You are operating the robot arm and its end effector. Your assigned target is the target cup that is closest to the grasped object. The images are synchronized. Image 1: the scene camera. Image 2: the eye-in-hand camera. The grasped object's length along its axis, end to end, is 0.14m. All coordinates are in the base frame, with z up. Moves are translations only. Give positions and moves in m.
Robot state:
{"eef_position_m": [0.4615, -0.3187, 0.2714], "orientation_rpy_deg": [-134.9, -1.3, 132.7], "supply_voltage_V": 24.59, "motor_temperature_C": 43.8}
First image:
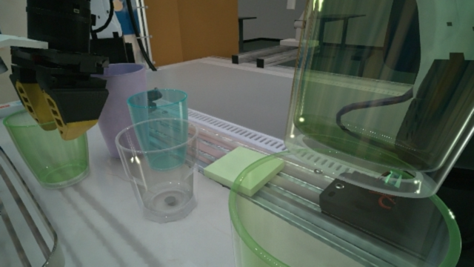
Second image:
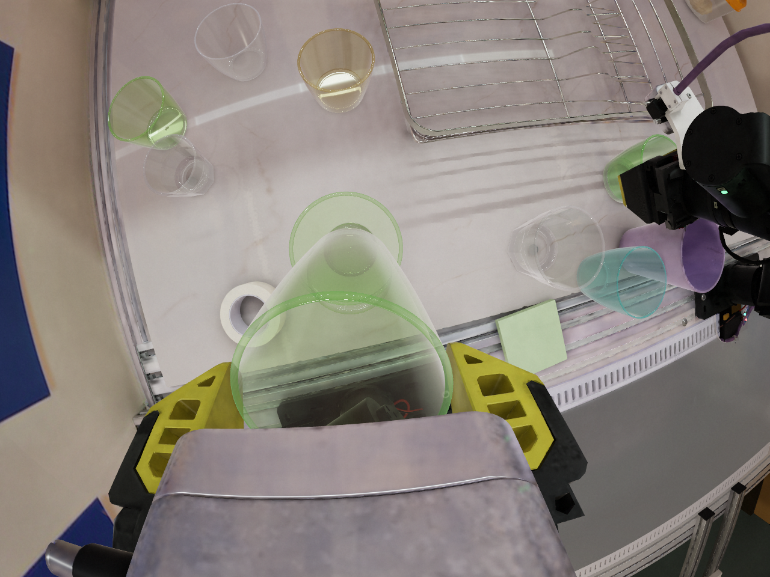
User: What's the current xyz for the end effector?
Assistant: [0.4615, -0.3187, 0.2714]

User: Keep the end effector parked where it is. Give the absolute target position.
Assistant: [0.4615, -0.3187, 0.2714]
